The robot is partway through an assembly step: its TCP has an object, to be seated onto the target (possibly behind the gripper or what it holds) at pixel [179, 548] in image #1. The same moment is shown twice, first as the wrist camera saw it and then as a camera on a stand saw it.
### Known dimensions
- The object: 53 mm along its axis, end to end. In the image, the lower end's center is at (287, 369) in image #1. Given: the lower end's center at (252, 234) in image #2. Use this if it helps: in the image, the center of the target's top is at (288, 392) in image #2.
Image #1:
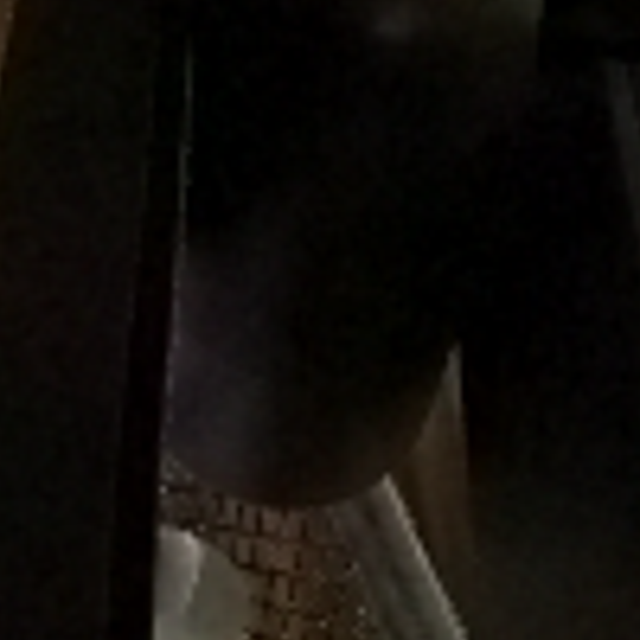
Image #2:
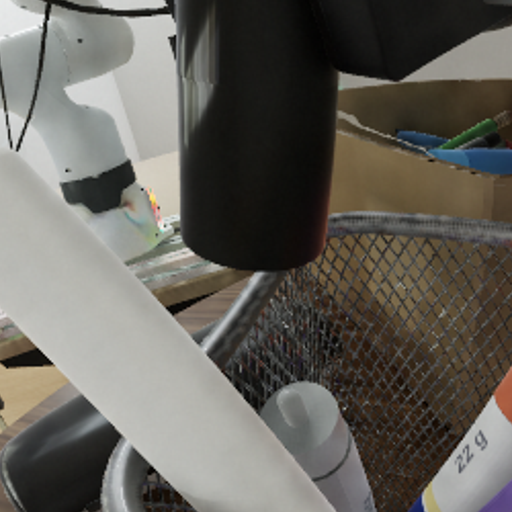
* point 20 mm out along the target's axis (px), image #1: (249, 451)
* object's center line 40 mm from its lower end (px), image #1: (353, 32)
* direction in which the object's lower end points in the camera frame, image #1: [-0.10, 0.46, 0.88]
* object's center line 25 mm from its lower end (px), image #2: (257, 37)
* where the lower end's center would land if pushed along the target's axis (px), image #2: (277, 399)
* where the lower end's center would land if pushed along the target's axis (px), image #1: (183, 520)
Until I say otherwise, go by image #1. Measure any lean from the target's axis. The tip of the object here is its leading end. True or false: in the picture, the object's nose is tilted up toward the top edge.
True
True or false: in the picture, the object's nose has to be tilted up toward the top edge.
False
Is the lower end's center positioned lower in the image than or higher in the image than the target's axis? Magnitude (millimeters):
higher, 2.3 mm
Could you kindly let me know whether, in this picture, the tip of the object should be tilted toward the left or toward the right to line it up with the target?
The tip should be tilted toward the left.
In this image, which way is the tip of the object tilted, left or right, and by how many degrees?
Right, 12 degrees
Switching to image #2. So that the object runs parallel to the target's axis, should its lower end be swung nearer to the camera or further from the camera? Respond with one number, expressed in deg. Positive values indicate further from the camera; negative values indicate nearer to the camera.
-6
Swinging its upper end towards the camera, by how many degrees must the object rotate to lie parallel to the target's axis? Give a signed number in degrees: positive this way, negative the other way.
-6
